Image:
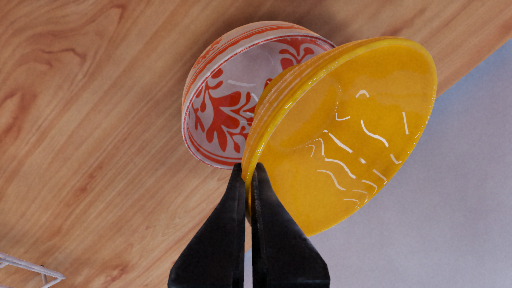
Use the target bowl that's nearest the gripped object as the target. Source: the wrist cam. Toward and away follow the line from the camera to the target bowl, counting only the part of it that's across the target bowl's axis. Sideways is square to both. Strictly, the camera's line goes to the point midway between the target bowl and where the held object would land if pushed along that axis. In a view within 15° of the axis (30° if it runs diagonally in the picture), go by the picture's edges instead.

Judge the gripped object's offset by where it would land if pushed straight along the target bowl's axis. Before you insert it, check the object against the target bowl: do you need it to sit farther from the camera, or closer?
Farther
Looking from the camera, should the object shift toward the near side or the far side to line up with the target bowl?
Far side
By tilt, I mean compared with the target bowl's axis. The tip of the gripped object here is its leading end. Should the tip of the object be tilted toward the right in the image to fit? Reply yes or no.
yes
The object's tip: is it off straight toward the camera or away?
Away, by 2°.
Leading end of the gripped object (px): (292, 104)
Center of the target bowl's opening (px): (269, 111)
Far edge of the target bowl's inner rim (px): (295, 150)
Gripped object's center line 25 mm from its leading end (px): (318, 127)
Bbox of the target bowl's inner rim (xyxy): [186, 38, 345, 168]
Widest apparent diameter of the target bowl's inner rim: 173 px
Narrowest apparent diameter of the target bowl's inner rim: 110 px
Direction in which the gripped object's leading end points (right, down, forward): [-0.53, -0.57, 0.63]
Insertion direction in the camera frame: [-0.37, -0.72, 0.59]
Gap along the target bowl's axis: 14.1 mm
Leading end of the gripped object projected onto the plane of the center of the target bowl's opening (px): (283, 89)
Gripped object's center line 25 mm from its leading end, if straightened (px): (311, 133)
